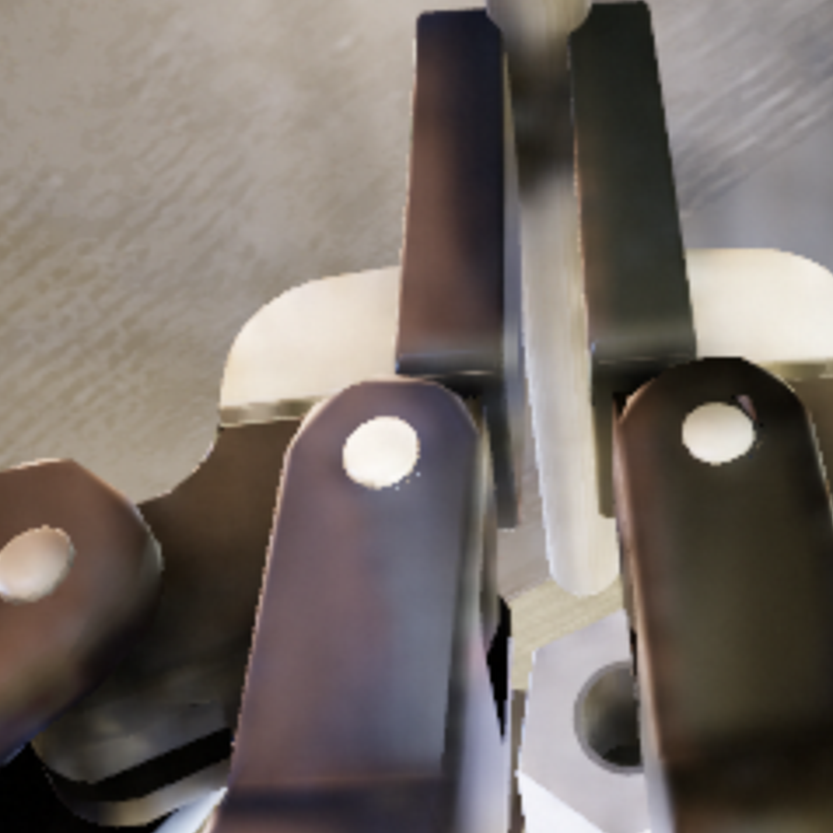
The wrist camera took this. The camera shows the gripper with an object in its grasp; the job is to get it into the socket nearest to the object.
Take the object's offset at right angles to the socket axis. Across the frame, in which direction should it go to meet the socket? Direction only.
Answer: right

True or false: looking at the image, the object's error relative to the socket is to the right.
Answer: False

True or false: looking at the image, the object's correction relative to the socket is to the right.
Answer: True

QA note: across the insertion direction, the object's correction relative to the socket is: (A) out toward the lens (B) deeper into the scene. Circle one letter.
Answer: A
